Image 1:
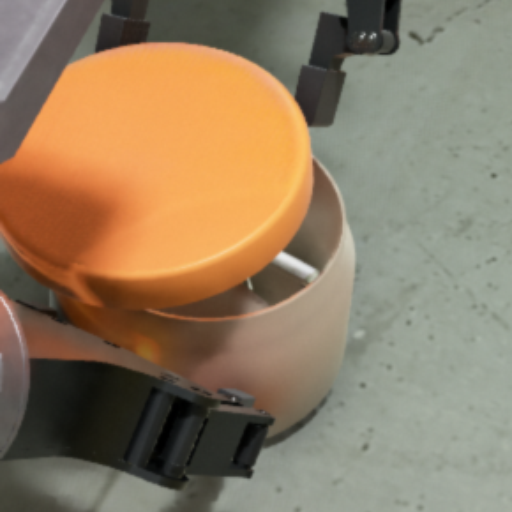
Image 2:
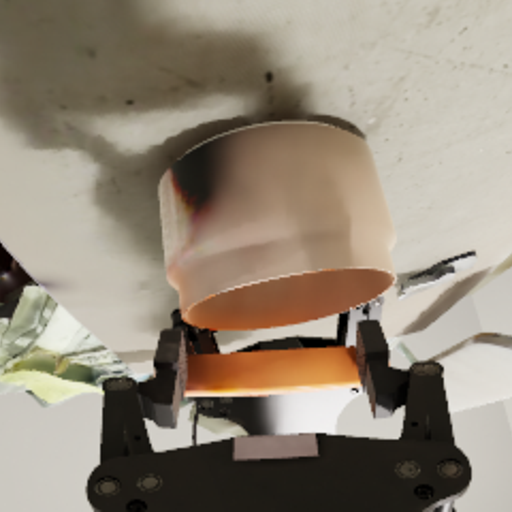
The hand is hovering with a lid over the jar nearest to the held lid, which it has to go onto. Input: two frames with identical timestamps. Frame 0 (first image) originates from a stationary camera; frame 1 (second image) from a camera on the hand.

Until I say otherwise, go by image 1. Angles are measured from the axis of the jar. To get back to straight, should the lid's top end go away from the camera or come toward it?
Away

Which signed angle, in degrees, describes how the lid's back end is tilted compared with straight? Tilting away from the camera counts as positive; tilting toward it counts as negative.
-2°

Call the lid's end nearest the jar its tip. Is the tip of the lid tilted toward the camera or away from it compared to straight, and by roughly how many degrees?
Away from the camera, 2°

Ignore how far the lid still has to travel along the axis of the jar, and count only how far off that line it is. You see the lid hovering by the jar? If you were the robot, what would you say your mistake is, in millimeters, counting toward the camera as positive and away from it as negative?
+7 mm

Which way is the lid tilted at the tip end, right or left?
Right

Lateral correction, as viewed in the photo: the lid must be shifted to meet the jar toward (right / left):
Right

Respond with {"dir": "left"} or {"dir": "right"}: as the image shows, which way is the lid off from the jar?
{"dir": "left"}
